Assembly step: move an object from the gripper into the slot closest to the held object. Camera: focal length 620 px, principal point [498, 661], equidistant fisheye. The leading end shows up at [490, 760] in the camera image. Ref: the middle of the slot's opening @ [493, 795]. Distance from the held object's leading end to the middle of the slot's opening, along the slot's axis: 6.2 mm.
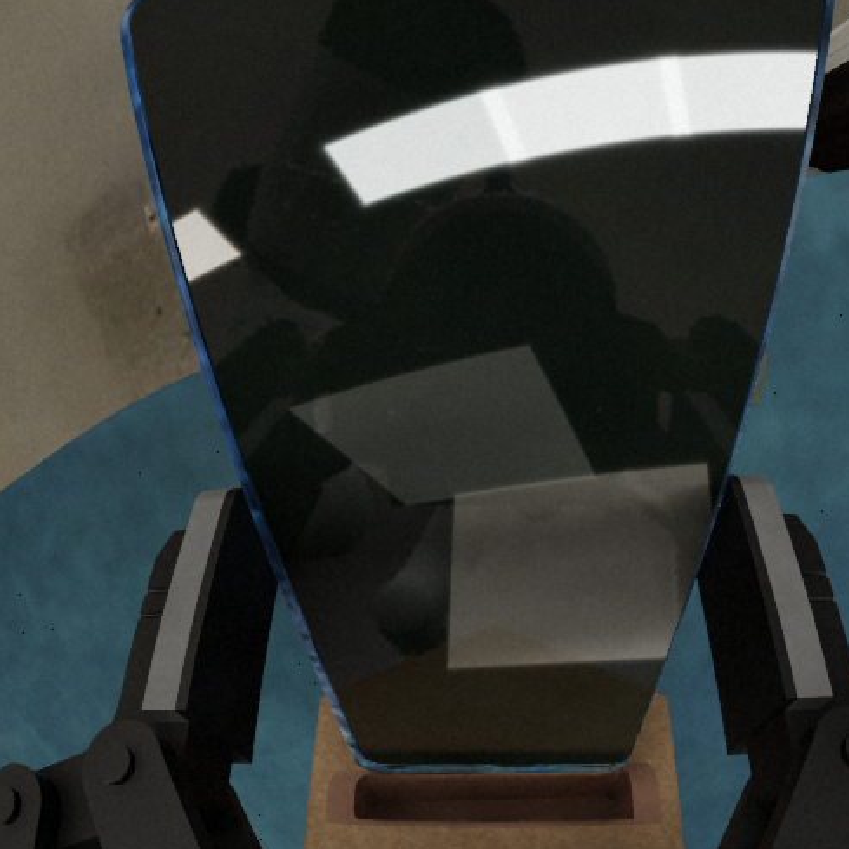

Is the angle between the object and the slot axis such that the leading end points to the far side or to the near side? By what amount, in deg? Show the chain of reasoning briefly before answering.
If it were straight, the object would be seen about 19° from end-on
It's seen about 26° from end-on
Its back end leans 26 - 19 = 7° to the far side, so its leading end points to the near side
Answer: near side, 7°

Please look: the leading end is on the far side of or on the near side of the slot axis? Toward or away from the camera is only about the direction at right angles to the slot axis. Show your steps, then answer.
Leading end at [490, 760], slot at [493, 795]
Gap along the axis ≈ 6.2 mm
Pushed straight in, it lands at [491, 767]
Its miss has a component of 28.1 px to the far side
Scale that way ≈ 3.47 px/mm
Offset = 28.1 / 3.47 = 8.1 mm
Answer: far side

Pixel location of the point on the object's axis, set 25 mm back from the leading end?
[489, 712]

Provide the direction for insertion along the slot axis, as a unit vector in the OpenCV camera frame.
[0.00, 0.48, 0.88]

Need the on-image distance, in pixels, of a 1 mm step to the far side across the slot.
3.5

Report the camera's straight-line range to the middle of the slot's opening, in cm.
16.9 cm

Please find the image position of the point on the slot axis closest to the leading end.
[492, 789]

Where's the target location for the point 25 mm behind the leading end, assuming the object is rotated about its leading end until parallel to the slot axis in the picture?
[489, 724]
